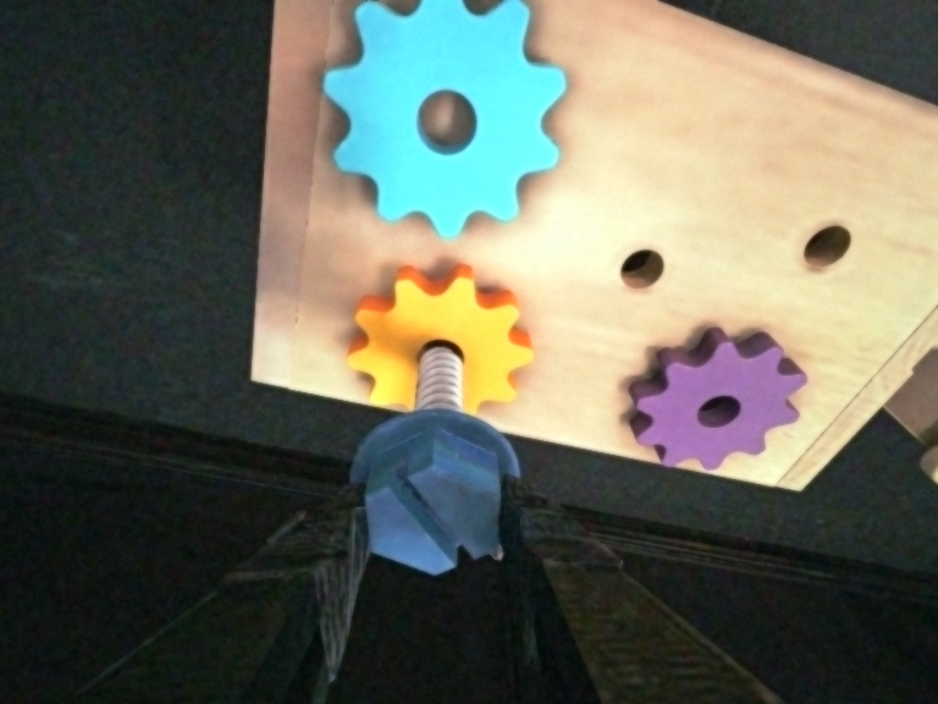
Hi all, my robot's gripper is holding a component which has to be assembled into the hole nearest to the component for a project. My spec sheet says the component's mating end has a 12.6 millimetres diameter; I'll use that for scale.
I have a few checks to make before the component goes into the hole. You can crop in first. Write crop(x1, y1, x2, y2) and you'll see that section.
crop(340, 300, 560, 520)
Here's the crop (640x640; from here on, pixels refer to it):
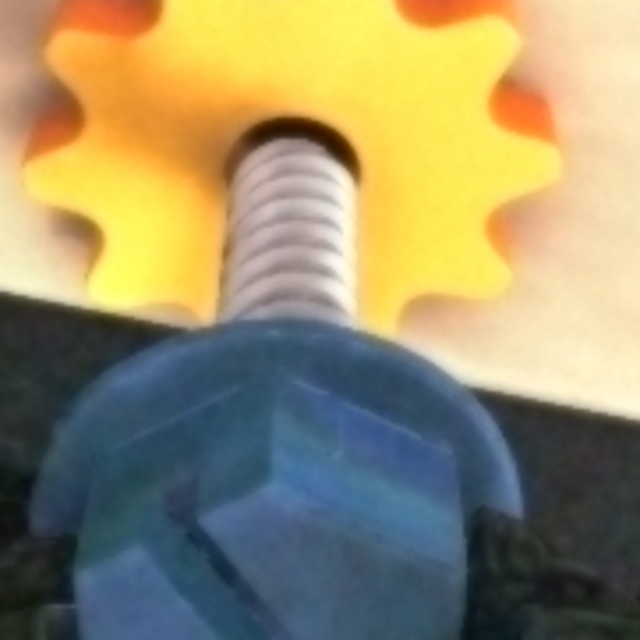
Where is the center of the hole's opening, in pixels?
[292, 174]
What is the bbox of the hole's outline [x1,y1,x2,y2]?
[225, 117, 359, 228]
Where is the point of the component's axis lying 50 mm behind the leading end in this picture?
[268, 553]
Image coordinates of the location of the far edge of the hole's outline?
[289, 228]
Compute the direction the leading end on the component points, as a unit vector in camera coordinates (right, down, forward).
[-0.03, -0.48, 0.88]
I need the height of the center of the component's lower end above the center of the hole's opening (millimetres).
2 mm
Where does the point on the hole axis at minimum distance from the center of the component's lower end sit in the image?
[291, 187]
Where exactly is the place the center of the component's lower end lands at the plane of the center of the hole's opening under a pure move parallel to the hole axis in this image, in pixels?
[287, 173]
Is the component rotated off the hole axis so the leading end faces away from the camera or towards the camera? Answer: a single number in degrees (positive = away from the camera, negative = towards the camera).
+5
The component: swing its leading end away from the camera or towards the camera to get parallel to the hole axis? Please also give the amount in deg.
Towards, 5°
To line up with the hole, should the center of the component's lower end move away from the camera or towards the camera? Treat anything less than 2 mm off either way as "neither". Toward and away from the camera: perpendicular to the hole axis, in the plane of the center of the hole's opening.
neither
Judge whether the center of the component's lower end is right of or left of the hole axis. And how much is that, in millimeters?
0 mm
